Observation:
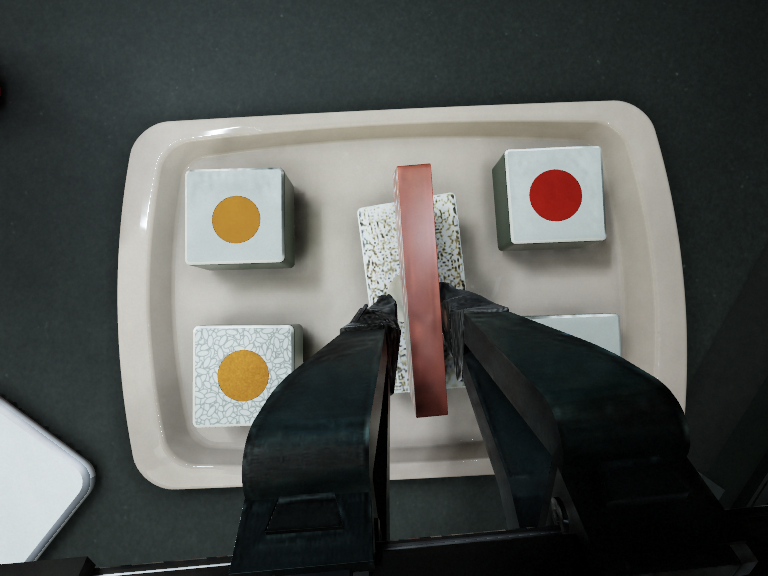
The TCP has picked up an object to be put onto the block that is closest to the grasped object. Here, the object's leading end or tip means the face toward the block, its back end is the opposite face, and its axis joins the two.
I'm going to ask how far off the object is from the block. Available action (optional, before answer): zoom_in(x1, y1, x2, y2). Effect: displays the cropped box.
zoom_in(220, 40, 610, 430)
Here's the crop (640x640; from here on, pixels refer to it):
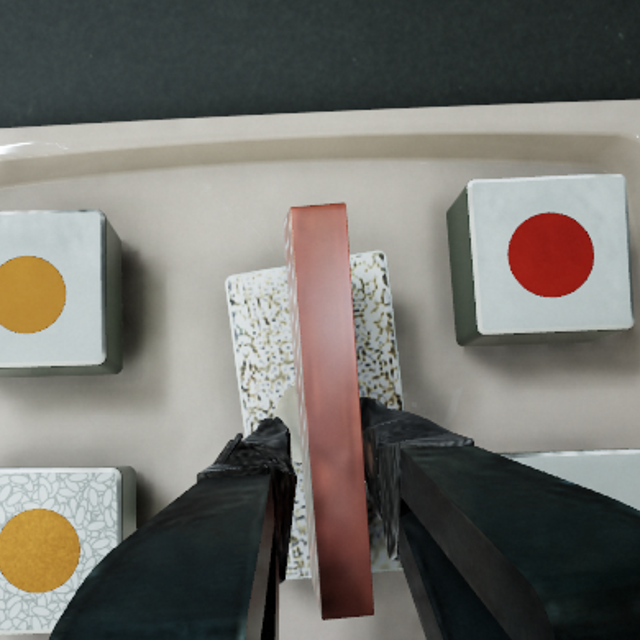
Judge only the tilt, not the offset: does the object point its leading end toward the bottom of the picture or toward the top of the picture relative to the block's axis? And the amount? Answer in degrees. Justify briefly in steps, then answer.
Leading end at (319, 403)
20 mm back along its center line: (330, 416)
If it were straight, that would be at (329, 396)
The difference has a component of 20.6 px toward the bottom of the picture
At about 5.44 px/mm, that's 20.6 / 5.44 = 3.8 mm
Its back end leans asin(3.8 / 20) = 11° that way, so its leading end points toward the top of the picture
Answer: up, 11°
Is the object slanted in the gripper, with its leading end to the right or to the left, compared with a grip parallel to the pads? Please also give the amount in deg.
left, 1°
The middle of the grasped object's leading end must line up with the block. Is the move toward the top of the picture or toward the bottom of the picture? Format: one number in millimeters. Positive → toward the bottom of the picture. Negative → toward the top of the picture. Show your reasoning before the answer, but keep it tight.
Leading end at (319, 403), block at (322, 414)
Gap along the axis ≈ 10.3 mm
Pushed straight on, it lands at (315, 406)
Its miss has a component of 8.6 px toward the top of the picture
Scale that way ≈ 4.44 px/mm
Offset = 8.6 / 4.44 = 1.9 mm
Answer: +1.9
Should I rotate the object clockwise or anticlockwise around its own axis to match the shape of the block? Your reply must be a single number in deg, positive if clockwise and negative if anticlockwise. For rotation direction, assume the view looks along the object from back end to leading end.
-1
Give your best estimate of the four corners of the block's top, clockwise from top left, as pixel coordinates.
(223, 266), (388, 250), (424, 565), (255, 584)
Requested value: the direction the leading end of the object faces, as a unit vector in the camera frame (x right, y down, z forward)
[-0.03, -0.13, 0.99]
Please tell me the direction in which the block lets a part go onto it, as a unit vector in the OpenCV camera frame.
[-0.02, 0.06, 1.00]
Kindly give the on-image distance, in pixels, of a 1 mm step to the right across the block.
4.4
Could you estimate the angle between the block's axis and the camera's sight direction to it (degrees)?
6°
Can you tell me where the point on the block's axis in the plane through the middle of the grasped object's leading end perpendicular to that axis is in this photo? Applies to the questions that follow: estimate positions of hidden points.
(327, 412)
